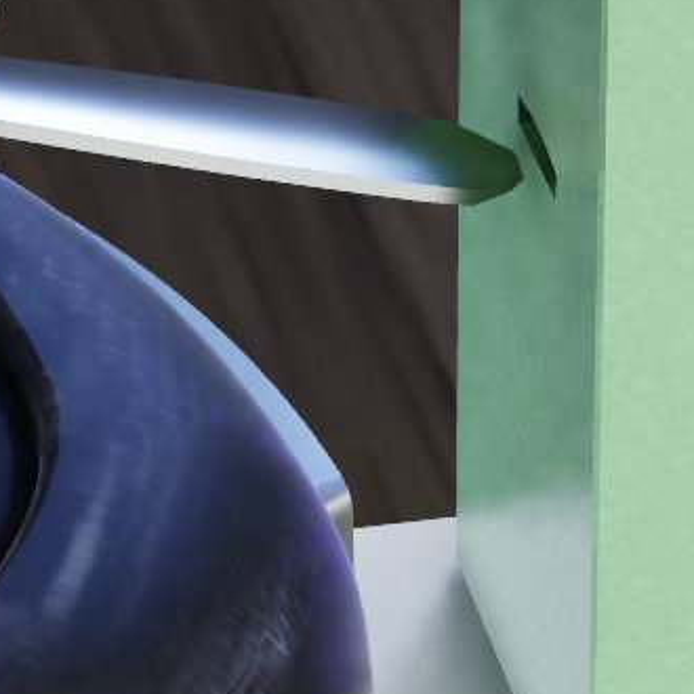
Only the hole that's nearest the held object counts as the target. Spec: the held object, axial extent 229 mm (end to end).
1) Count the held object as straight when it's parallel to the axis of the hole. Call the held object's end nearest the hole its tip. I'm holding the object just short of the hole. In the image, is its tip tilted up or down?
Down
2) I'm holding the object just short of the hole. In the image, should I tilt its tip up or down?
Up
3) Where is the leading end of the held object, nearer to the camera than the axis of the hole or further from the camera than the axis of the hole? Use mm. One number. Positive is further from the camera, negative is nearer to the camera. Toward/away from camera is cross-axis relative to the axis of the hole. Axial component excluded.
+8
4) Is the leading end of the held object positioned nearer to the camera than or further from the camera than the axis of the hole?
further
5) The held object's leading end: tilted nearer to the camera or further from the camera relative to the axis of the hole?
further
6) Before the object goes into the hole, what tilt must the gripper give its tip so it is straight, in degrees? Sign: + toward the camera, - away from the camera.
+6°
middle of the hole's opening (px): (536, 143)
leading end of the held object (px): (516, 169)
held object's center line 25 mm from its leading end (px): (297, 137)
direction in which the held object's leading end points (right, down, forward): [0.96, 0.13, 0.26]
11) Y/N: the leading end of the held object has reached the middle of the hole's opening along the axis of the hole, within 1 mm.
yes
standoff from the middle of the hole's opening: 1 mm
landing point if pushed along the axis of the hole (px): (524, 168)
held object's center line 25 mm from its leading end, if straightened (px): (291, 192)
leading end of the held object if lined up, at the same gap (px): (528, 144)
